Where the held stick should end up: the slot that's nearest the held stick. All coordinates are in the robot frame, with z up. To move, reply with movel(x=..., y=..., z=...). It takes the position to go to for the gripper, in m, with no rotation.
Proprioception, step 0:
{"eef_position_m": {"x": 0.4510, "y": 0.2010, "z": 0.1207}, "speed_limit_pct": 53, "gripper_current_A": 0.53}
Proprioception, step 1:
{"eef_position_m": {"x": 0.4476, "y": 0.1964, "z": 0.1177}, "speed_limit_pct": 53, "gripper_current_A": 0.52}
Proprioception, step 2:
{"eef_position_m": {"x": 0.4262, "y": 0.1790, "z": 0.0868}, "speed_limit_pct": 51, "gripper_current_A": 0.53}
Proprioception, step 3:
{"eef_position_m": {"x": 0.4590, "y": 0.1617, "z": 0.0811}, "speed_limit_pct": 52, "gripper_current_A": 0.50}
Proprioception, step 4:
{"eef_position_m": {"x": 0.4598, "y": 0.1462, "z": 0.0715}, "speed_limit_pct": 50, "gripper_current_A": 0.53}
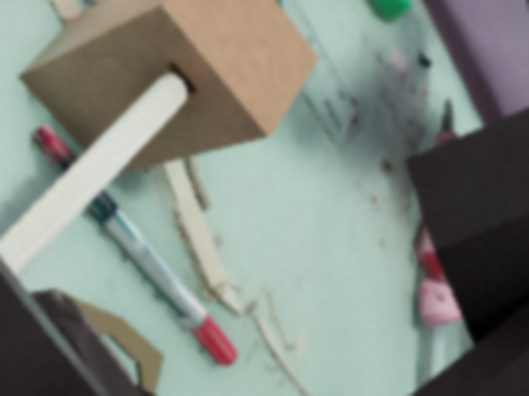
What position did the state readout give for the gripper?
{"x": 0.4598, "y": 0.1462, "z": 0.0715}
